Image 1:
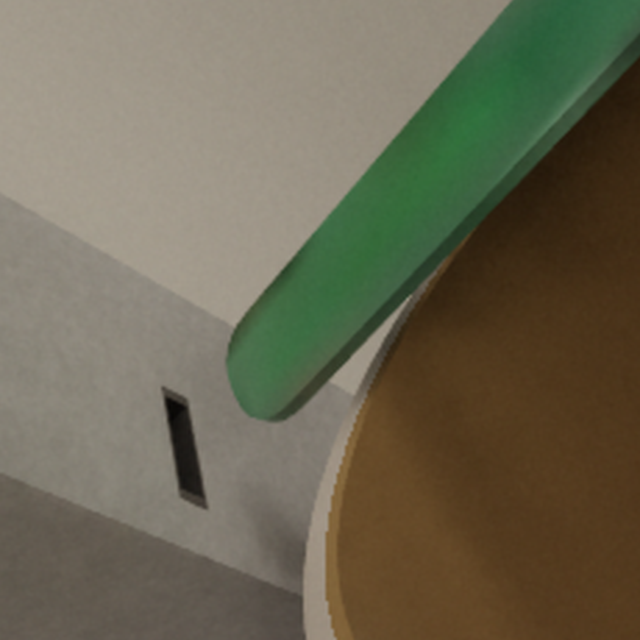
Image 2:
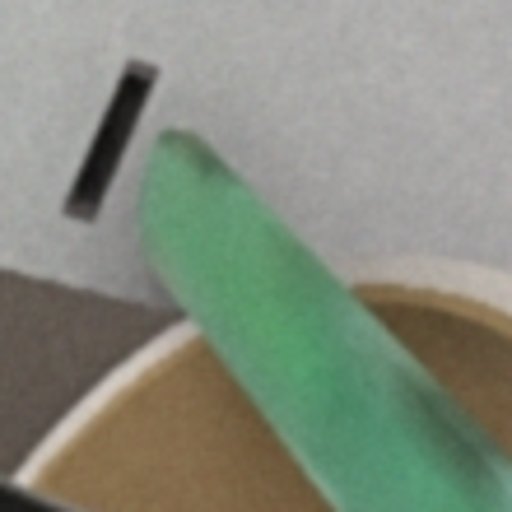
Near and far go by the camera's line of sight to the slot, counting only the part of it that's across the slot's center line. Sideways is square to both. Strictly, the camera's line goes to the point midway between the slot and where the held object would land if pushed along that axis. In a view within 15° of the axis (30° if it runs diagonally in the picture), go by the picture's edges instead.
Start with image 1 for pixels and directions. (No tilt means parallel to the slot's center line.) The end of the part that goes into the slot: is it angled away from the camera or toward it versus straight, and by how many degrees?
Away from the camera, 5°
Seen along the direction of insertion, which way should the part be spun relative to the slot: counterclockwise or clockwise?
It should be spun clockwise.
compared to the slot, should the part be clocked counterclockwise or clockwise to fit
clockwise
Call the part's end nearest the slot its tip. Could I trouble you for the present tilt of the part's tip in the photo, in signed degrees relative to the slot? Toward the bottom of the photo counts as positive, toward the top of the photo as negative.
+4°
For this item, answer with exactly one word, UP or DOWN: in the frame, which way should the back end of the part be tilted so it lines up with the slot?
DOWN
